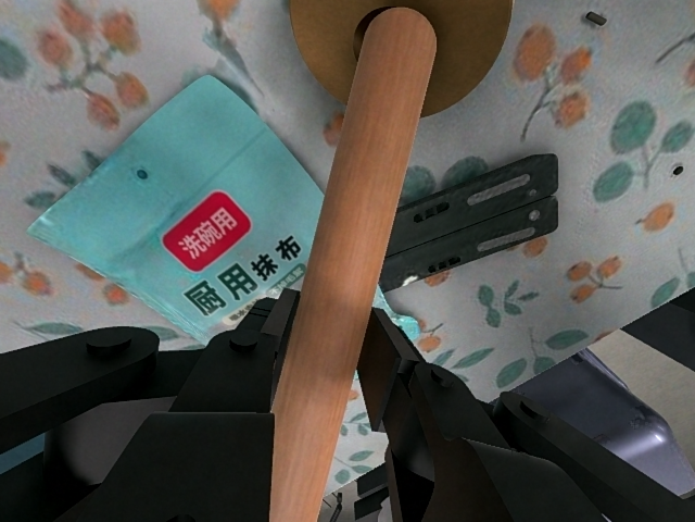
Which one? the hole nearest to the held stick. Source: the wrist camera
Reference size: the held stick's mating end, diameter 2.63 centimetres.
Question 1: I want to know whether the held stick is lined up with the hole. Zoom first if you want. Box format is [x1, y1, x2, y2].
[220, 0, 610, 390]
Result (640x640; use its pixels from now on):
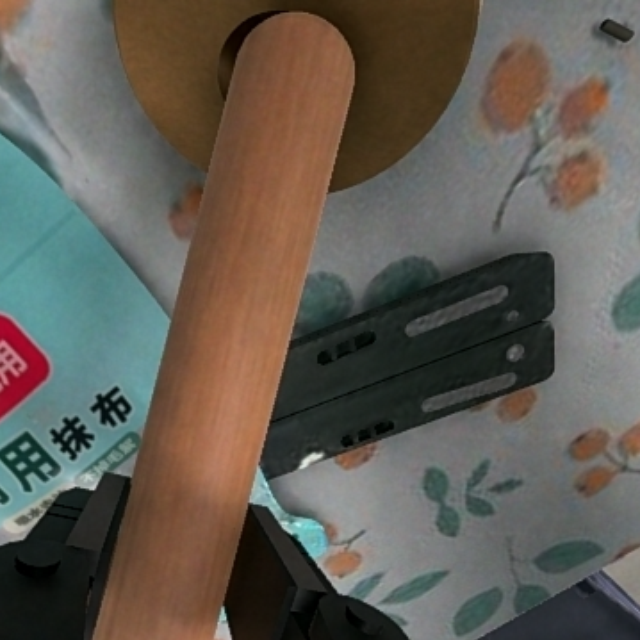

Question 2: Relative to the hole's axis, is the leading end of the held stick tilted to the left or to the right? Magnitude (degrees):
1° right

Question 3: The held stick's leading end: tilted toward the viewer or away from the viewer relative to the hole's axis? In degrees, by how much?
5° toward

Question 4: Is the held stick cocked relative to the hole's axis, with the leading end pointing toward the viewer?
Yes

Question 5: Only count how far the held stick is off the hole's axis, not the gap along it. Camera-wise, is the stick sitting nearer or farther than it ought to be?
nearer

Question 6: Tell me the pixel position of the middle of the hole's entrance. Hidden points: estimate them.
x=277, y=83

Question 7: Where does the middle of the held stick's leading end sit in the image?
x=296, y=68

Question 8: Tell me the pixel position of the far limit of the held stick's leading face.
x=284, y=114

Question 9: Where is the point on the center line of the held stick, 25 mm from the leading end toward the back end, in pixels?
x=267, y=182

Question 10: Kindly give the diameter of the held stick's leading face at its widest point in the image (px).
116

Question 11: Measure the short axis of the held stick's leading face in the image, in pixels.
111

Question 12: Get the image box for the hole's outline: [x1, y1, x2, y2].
[217, 10, 341, 136]

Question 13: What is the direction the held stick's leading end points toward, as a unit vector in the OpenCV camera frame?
[0.24, -0.97, -0.04]

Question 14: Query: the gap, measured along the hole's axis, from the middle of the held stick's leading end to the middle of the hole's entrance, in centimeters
0.23

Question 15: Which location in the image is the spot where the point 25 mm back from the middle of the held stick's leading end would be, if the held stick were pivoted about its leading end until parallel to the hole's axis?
x=271, y=176

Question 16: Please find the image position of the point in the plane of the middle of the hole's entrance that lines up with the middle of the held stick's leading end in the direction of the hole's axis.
x=298, y=59
